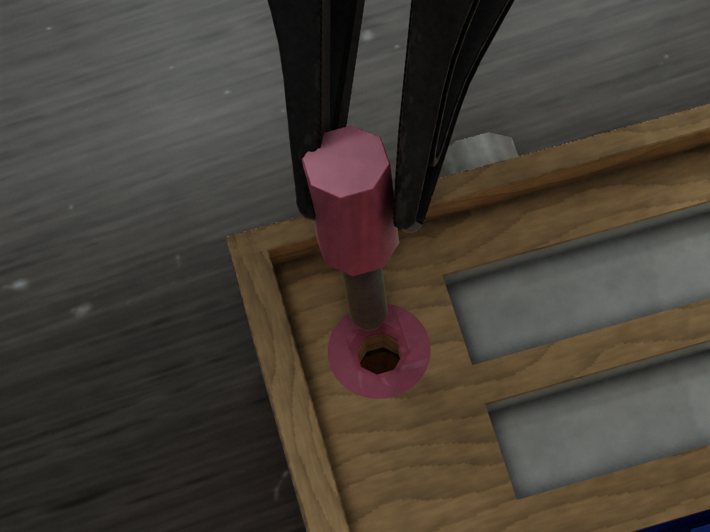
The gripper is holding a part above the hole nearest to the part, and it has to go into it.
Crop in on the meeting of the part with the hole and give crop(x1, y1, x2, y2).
crop(250, 220, 440, 410)
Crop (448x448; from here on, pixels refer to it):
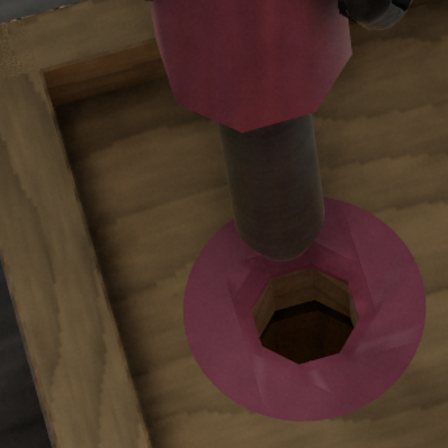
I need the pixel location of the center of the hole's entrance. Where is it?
(304, 307)
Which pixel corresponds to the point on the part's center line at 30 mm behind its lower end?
(256, 62)
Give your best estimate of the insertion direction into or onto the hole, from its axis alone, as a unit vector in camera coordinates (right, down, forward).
[0.05, 0.41, 0.91]
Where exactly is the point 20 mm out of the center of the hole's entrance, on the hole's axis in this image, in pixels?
(295, 221)
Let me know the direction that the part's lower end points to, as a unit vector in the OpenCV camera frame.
[0.08, 0.51, 0.86]
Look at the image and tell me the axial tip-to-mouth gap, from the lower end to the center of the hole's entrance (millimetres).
11 mm
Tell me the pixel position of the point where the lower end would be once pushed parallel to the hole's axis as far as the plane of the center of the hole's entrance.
(287, 283)
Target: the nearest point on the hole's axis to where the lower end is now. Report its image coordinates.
(299, 262)
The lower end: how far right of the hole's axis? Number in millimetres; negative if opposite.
-1
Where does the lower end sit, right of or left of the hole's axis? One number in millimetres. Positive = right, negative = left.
-1
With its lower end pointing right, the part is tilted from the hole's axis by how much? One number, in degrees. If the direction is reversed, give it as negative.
+1
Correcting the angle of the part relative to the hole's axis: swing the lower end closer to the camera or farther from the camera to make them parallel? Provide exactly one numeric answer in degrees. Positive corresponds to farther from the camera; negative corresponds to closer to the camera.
+6
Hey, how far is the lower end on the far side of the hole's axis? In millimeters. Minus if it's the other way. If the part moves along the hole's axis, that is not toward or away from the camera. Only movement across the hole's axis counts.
+3
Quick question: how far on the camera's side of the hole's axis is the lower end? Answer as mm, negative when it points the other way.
-3
